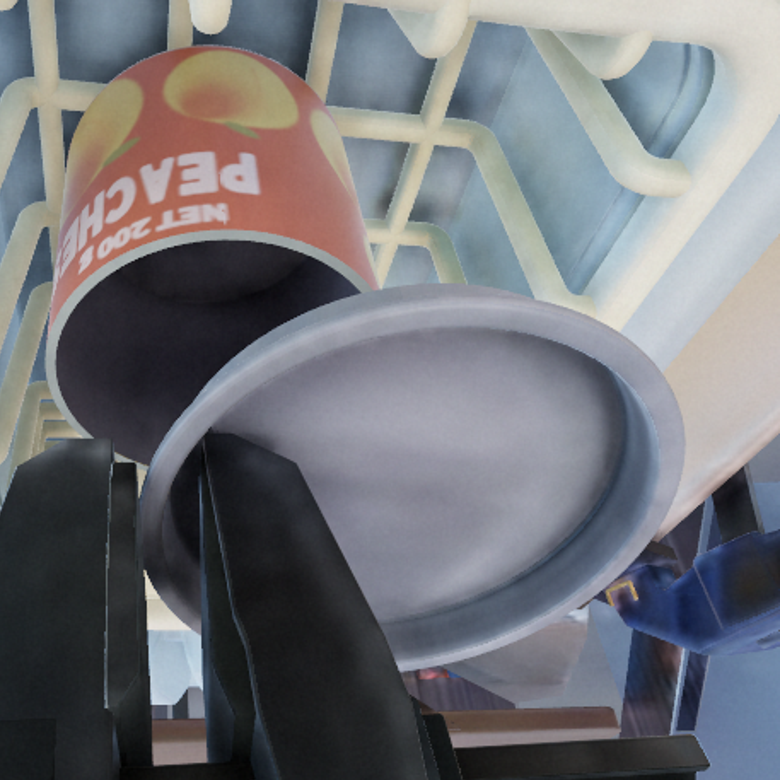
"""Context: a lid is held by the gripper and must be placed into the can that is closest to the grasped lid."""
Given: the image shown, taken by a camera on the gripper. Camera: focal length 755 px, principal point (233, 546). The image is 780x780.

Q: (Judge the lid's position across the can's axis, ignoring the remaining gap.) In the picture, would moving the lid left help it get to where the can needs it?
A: Yes
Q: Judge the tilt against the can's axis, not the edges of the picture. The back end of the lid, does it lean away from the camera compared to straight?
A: No
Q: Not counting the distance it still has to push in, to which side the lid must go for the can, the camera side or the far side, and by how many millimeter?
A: To the far side, 19.5 mm.
